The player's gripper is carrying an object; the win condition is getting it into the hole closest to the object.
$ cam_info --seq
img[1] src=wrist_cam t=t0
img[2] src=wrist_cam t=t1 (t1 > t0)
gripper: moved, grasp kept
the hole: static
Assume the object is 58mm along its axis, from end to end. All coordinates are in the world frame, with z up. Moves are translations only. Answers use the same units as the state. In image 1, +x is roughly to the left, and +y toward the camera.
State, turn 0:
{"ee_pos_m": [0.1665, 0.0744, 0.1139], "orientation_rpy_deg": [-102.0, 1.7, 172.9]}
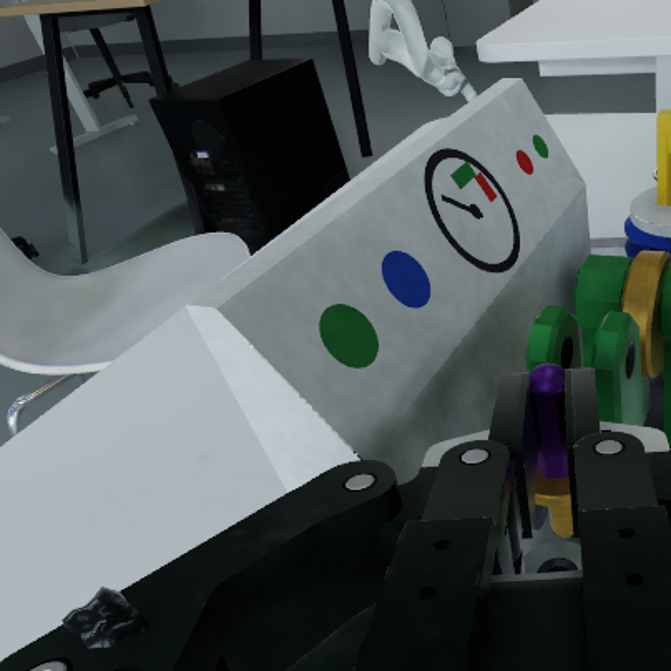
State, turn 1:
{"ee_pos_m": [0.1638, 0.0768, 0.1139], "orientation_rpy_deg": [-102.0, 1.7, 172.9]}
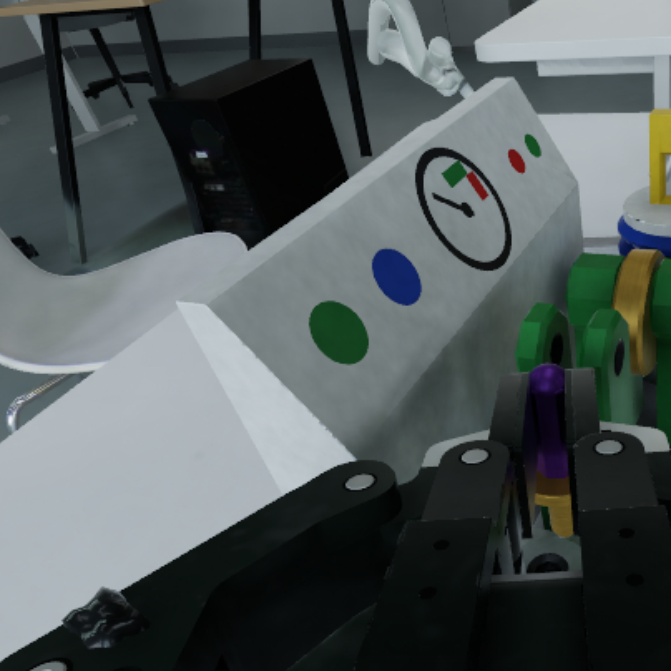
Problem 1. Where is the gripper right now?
[0.1638, 0.0768, 0.1139]

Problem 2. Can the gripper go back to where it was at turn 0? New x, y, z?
[0.1665, 0.0744, 0.1139]
